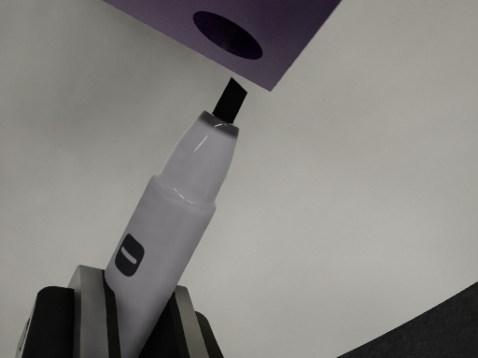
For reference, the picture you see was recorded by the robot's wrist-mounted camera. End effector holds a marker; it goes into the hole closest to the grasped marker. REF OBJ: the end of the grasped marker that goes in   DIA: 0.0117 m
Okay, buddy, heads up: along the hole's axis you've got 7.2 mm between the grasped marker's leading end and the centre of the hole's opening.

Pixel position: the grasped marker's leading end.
[240, 81]

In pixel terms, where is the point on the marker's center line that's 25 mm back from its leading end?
[188, 184]

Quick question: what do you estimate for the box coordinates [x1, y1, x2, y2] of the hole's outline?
[192, 11, 262, 59]

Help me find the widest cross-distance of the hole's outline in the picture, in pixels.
80 px

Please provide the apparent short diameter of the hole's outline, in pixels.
28 px

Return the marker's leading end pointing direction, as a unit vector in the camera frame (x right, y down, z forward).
[0.46, -0.86, -0.21]

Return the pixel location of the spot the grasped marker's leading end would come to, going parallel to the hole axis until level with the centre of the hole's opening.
[256, 52]

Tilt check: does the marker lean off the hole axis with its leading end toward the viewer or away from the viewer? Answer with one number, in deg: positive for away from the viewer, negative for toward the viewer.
-15.3

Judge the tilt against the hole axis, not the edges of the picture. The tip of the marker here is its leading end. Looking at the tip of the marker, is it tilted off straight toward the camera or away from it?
Toward

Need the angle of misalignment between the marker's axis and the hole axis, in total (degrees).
15.4°
